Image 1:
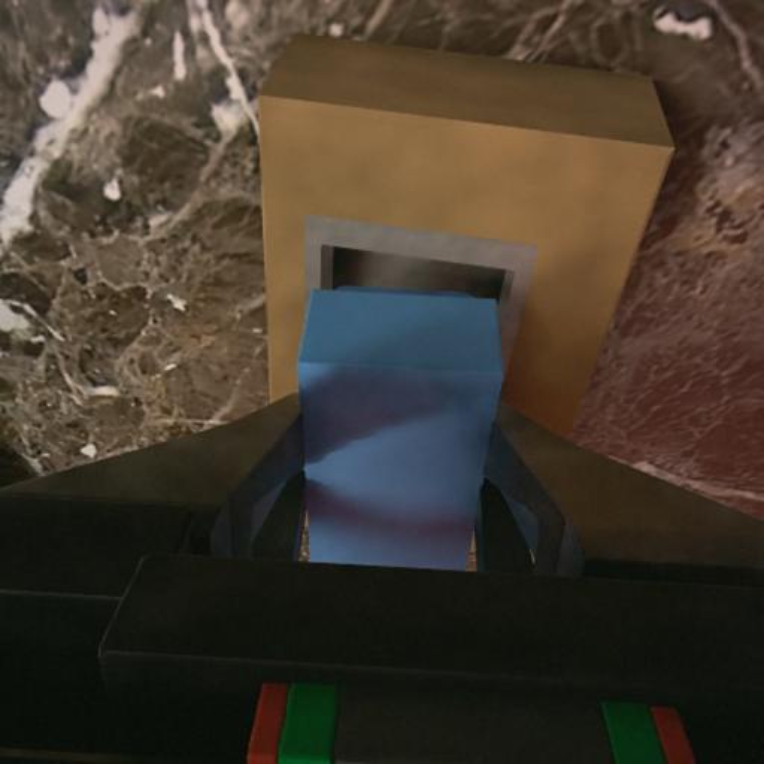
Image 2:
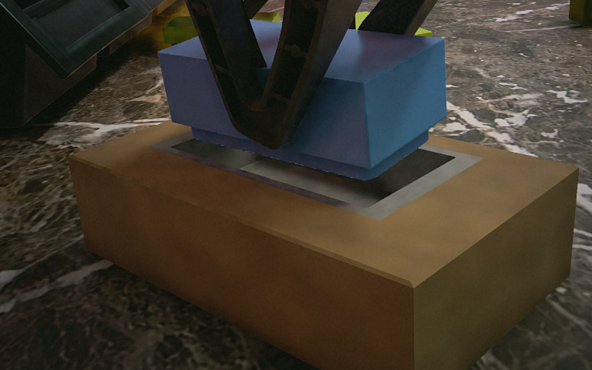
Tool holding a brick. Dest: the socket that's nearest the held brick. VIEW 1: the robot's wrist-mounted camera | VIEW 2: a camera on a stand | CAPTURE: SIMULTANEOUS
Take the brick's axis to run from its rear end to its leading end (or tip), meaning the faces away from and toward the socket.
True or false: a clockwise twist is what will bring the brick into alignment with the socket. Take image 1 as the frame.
True
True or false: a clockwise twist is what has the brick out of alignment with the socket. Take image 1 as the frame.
False
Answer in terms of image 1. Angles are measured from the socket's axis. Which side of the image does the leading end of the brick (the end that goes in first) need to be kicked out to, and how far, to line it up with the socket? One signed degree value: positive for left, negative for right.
-4°
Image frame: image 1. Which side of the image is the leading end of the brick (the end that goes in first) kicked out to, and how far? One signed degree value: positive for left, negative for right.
4°
